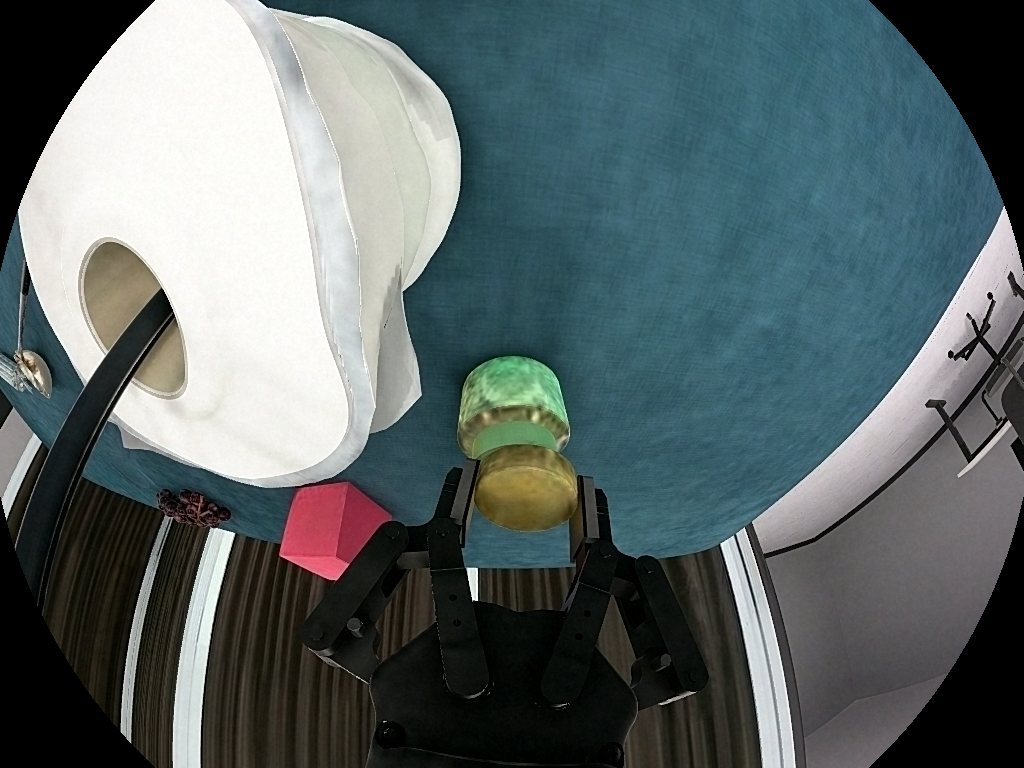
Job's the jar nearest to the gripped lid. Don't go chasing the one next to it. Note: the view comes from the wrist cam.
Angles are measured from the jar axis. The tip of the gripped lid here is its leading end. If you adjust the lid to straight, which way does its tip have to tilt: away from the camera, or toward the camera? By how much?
Toward the camera, 13 degrees
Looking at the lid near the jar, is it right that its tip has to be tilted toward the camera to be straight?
Yes
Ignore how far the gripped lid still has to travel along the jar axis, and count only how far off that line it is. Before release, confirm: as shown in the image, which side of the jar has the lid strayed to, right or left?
Right
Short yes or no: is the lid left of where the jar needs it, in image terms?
No
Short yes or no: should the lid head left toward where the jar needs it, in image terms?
Yes
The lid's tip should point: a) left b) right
a
